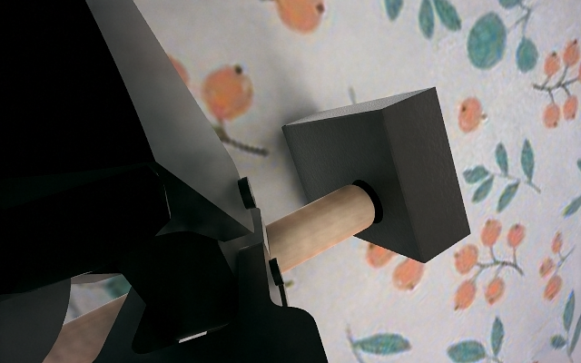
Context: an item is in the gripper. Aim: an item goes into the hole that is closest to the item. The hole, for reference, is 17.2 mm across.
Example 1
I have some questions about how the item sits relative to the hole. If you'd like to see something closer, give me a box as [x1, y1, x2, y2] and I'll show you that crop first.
[270, 130, 430, 290]
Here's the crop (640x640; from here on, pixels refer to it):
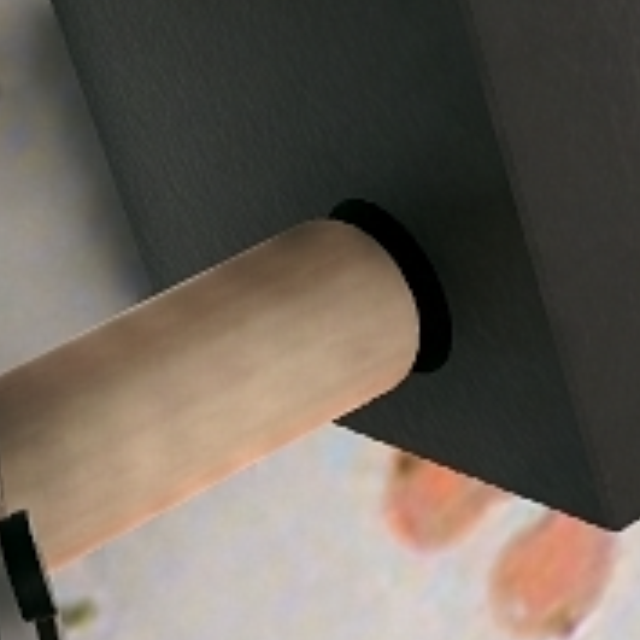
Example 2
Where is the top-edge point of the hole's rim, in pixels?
[338, 202]
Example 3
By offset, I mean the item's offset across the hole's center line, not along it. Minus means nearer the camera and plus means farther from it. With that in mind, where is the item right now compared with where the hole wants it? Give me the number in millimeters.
-3.2 mm
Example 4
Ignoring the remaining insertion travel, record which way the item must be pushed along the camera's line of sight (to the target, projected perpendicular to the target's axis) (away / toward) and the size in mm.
Away, 3.2 mm
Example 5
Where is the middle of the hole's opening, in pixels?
[385, 286]
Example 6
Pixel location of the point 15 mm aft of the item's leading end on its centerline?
[242, 359]
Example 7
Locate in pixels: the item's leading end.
[380, 287]
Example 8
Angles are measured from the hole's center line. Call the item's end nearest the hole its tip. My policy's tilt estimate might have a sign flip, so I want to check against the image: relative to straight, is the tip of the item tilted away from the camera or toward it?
The tip is tilted away from the camera.
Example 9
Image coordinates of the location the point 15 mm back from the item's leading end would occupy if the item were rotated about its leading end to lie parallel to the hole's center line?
[239, 361]
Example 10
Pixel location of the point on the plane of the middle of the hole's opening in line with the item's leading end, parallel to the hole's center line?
[400, 276]
